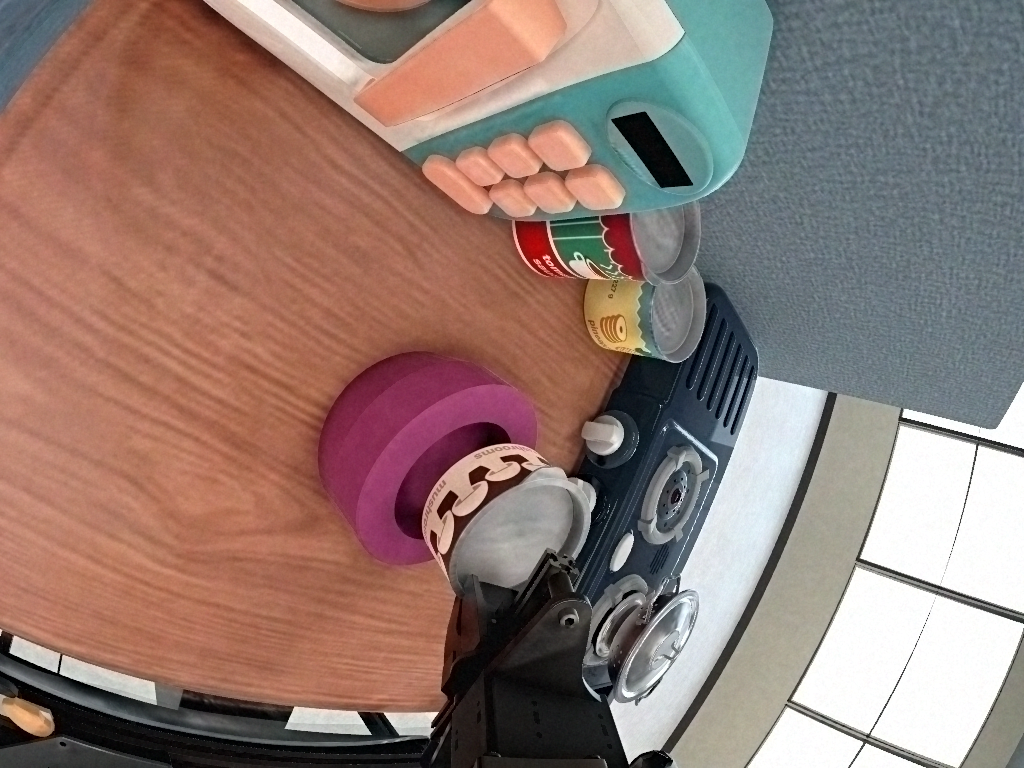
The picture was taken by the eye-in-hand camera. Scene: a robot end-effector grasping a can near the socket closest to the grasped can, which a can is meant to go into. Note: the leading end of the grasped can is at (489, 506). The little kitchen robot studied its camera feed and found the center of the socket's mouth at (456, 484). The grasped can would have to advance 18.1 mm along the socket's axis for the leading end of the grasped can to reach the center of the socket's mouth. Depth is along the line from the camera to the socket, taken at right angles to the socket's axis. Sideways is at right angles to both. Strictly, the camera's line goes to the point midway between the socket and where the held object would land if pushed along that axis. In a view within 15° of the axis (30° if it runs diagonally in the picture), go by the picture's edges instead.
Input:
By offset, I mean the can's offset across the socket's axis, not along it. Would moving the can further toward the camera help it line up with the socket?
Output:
Yes

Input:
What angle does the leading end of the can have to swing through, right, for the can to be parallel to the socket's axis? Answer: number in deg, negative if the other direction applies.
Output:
-4

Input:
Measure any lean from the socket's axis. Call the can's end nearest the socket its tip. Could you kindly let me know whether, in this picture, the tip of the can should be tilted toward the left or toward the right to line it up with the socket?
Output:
The tip should be tilted toward the left.

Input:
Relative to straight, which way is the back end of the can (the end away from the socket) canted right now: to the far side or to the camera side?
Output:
Camera side

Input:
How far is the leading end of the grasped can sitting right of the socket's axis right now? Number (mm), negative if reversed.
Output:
3

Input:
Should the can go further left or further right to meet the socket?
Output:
left

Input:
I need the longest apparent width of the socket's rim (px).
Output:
145 px

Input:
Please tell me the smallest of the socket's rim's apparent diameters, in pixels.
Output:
81 px

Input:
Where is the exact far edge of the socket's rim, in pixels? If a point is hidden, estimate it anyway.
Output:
(482, 509)

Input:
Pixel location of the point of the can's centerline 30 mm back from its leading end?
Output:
(523, 546)

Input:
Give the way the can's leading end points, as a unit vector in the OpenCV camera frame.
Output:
[-0.50, -0.34, 0.80]

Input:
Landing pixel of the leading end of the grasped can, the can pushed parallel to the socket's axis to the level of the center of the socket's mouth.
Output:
(464, 483)
